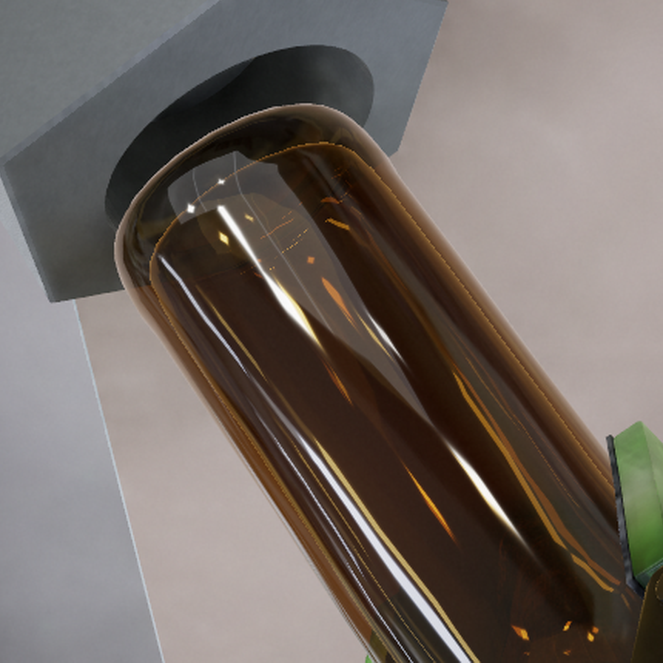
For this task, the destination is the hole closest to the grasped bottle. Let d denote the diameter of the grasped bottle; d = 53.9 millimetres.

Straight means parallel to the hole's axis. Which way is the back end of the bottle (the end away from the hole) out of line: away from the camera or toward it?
Away from the camera
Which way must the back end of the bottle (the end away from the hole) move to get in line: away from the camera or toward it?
Toward it
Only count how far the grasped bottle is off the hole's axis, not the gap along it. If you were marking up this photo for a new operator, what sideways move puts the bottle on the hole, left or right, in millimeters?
Right, 5.8 mm
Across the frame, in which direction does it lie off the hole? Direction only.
left
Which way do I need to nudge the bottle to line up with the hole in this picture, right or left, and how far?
Right, 5.8 mm
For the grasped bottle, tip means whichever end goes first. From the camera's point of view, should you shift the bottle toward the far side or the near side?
The near side
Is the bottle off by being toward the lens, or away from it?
Away from the lens, 2.4 mm.
